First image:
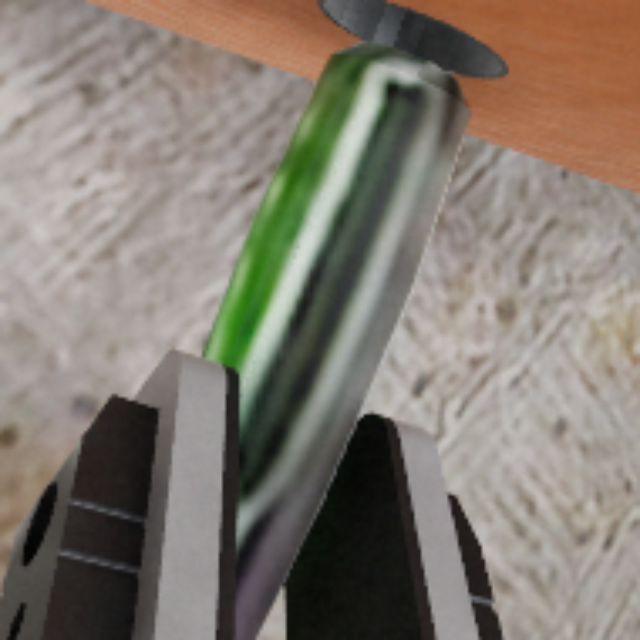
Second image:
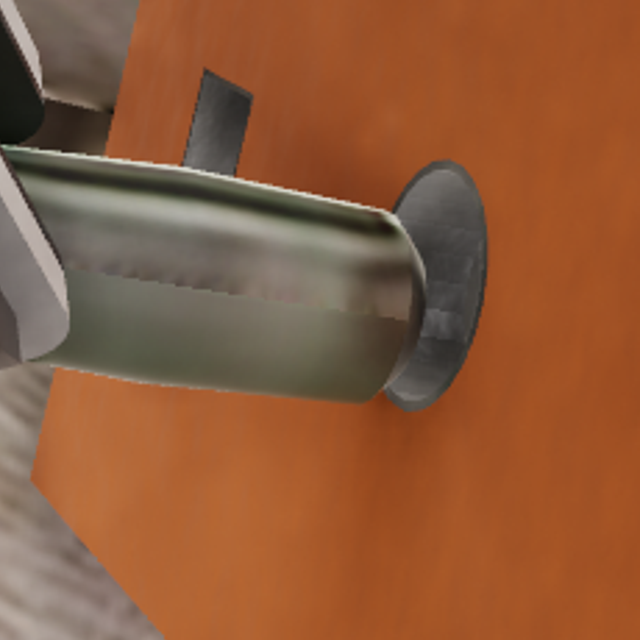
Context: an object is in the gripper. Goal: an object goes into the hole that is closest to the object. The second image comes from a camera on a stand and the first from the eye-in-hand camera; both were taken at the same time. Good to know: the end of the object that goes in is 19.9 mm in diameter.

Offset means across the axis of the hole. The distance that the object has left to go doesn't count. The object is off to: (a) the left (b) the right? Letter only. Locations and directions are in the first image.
b

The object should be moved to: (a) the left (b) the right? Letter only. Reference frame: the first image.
a

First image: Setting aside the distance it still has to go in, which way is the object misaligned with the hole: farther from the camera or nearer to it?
Farther

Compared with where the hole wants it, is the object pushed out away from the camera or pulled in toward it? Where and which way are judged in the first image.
Pushed out
